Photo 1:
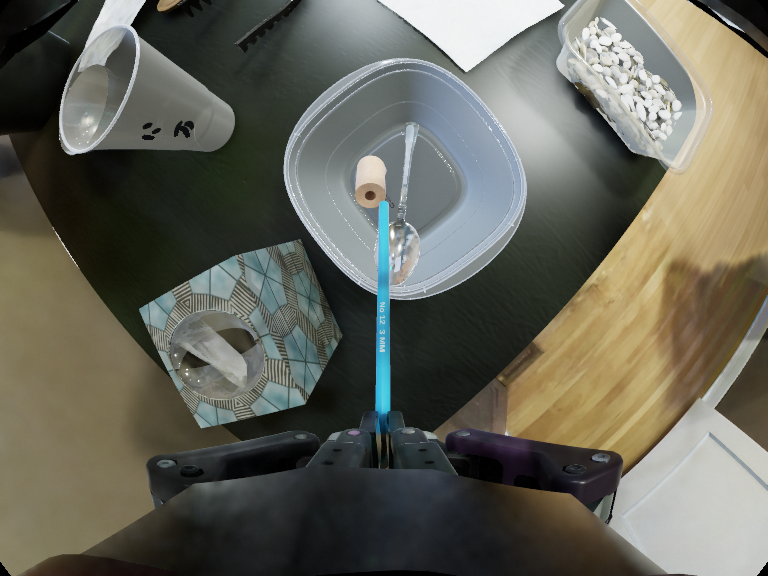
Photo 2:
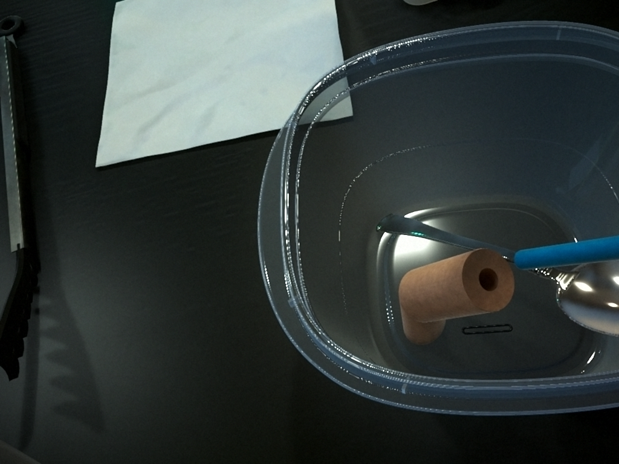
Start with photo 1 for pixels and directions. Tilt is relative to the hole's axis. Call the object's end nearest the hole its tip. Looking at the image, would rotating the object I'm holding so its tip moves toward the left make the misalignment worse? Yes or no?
No

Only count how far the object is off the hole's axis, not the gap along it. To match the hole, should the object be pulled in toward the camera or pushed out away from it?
Pulled in

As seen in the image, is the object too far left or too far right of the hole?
Too far right

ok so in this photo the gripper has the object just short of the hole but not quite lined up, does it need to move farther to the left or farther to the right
farther to the left

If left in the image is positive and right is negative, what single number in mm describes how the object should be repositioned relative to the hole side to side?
+10 mm

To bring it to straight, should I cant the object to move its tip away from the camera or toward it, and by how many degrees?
Tip away from the camera, 5.5°
